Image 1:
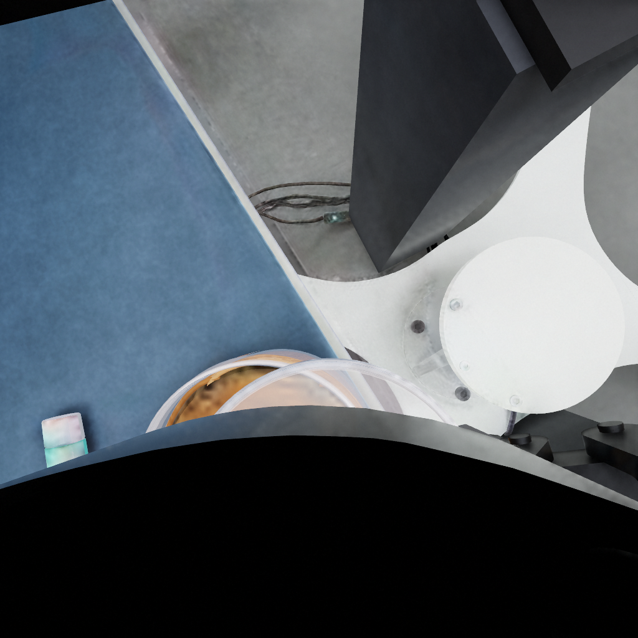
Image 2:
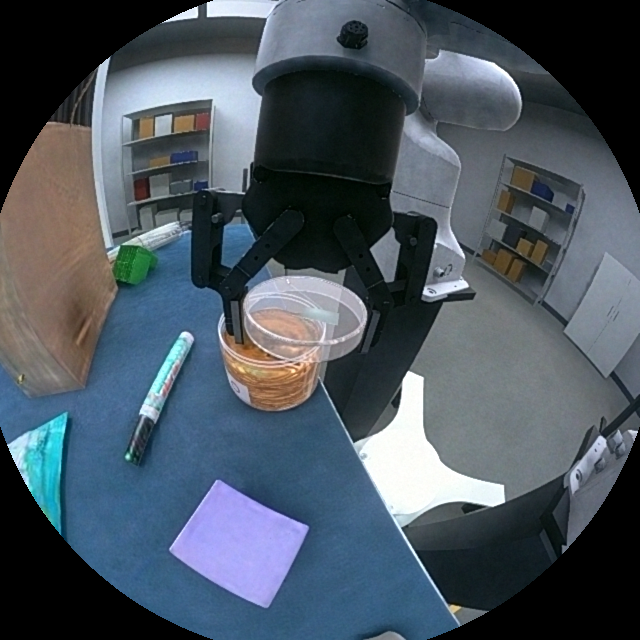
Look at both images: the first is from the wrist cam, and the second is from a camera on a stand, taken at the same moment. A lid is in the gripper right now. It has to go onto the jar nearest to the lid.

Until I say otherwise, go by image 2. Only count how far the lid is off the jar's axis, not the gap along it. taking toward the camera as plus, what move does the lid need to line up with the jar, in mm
-6 mm

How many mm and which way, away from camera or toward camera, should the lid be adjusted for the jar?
6 mm away from the camera.

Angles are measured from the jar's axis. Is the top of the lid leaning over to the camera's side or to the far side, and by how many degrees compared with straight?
To the far side, 3 degrees.

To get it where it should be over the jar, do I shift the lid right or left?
left
